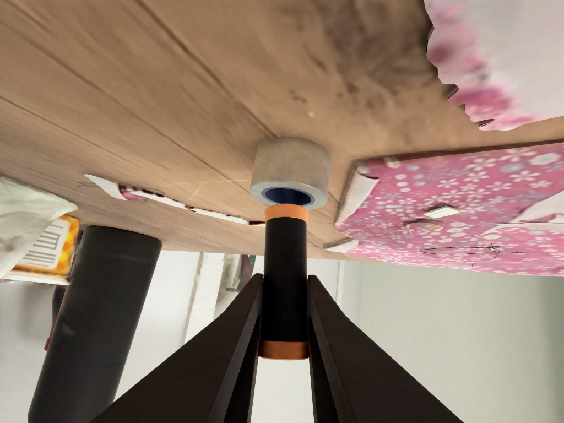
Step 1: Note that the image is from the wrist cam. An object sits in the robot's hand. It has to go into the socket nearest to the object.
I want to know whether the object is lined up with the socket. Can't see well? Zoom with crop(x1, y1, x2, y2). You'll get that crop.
crop(150, 163, 410, 423)
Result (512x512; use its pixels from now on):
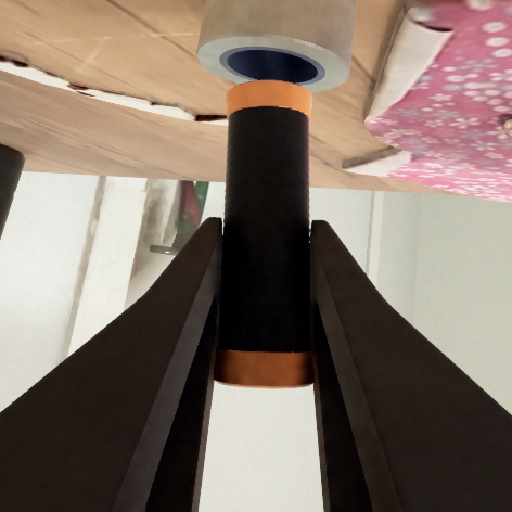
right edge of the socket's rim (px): (317, 74)
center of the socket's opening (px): (272, 67)
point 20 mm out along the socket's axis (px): (259, 154)
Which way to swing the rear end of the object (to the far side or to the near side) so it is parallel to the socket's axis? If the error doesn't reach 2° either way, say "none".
far side
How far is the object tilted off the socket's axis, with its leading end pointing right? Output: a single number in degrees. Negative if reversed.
-7
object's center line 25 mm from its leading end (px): (266, 208)
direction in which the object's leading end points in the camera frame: [0.02, -0.94, 0.35]
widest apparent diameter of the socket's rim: 91 px
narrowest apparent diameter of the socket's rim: 31 px
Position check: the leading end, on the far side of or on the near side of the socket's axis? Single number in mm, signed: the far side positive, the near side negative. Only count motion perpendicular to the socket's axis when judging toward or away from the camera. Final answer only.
-0.3
